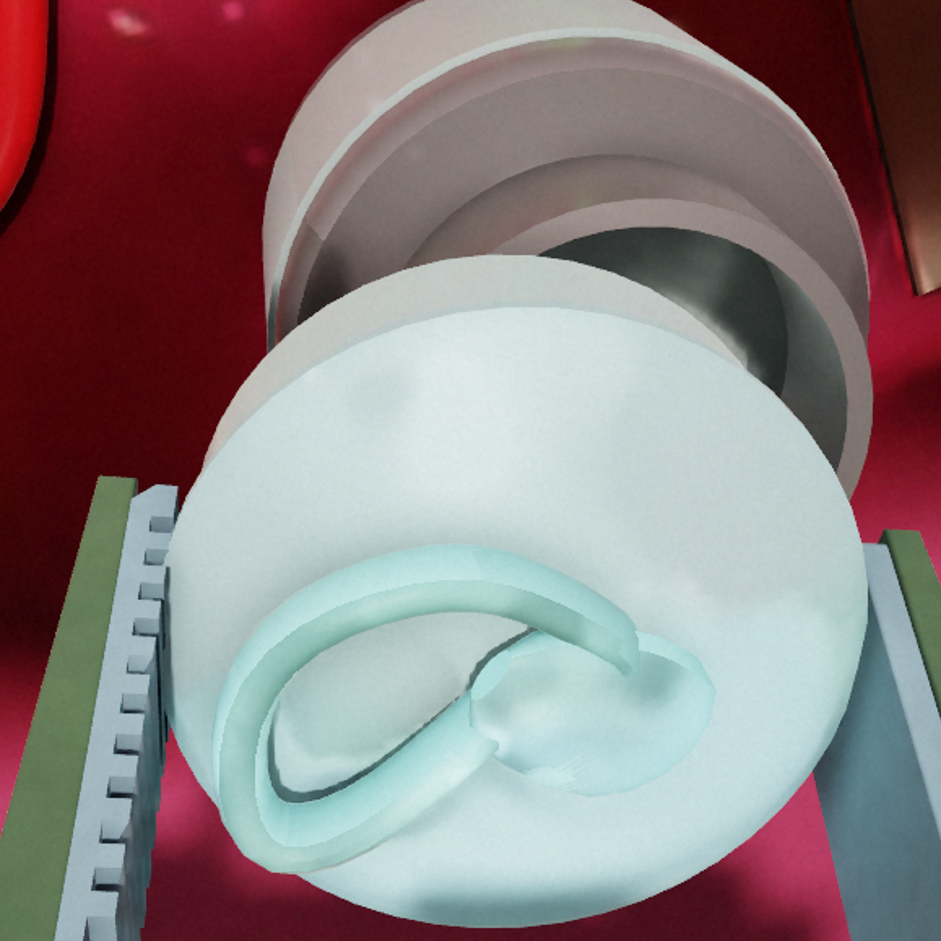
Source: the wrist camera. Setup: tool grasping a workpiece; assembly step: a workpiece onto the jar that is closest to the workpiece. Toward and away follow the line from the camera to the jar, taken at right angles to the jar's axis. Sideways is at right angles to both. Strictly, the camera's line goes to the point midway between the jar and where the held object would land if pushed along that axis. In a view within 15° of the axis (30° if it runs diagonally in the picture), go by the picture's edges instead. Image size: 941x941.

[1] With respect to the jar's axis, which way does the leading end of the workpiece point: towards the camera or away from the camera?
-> Away
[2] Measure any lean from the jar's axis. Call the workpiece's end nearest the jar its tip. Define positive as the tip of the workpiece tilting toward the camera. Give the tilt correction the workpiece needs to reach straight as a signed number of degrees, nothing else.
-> 3
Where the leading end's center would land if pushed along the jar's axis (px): (479, 494)
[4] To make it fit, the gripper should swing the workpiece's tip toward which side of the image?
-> Left
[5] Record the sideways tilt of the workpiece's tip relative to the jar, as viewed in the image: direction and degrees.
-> Right, 3°
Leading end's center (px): (494, 542)
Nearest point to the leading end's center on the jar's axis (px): (654, 489)
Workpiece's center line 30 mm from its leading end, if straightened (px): (545, 702)
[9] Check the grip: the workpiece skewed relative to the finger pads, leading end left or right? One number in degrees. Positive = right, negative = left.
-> 0
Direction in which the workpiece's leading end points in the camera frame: [-0.05, -0.42, 0.90]
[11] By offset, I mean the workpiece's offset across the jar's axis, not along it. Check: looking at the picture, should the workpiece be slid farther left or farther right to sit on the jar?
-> Farther right
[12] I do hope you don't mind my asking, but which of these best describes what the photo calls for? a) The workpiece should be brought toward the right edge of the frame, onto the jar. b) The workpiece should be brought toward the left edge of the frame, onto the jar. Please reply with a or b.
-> a
